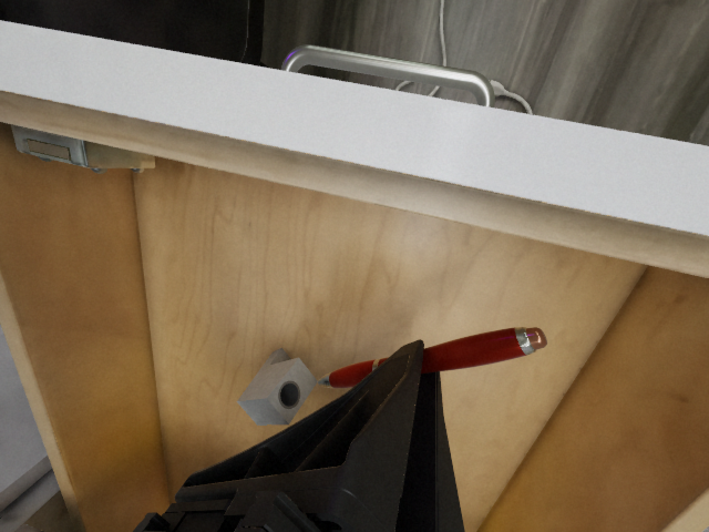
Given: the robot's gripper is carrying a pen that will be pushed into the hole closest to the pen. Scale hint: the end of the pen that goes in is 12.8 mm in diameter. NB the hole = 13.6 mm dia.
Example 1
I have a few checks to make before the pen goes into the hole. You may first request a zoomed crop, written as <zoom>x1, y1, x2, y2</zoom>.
<zoom>250, 330, 390, 470</zoom>
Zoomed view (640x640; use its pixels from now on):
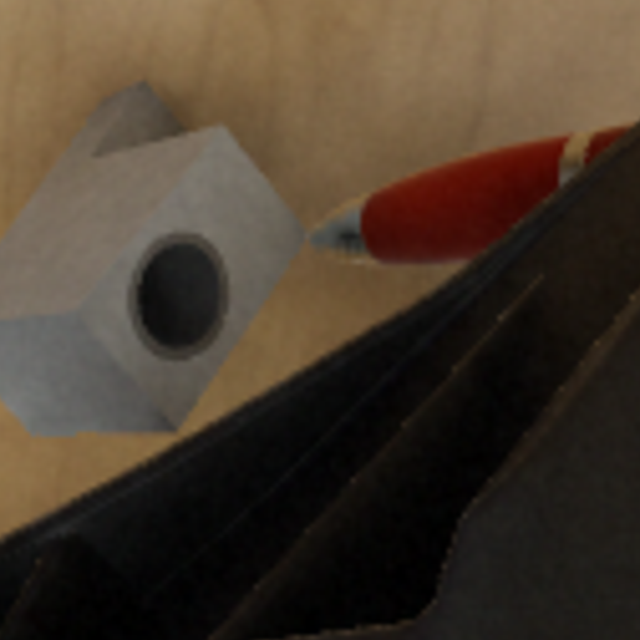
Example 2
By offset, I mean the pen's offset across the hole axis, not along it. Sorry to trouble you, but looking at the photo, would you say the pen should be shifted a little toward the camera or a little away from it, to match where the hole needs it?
toward
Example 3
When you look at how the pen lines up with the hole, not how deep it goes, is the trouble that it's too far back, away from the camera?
Yes
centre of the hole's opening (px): [180, 294]
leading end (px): [319, 239]
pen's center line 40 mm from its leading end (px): [515, 200]
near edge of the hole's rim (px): [137, 301]
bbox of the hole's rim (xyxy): [138, 242, 220, 348]
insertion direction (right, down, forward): [-0.71, 0.36, 0.61]
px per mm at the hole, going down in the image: 7.8
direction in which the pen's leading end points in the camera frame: [-0.71, 0.38, 0.59]
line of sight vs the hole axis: 33°
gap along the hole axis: 9.2 mm
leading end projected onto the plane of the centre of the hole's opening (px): [280, 245]
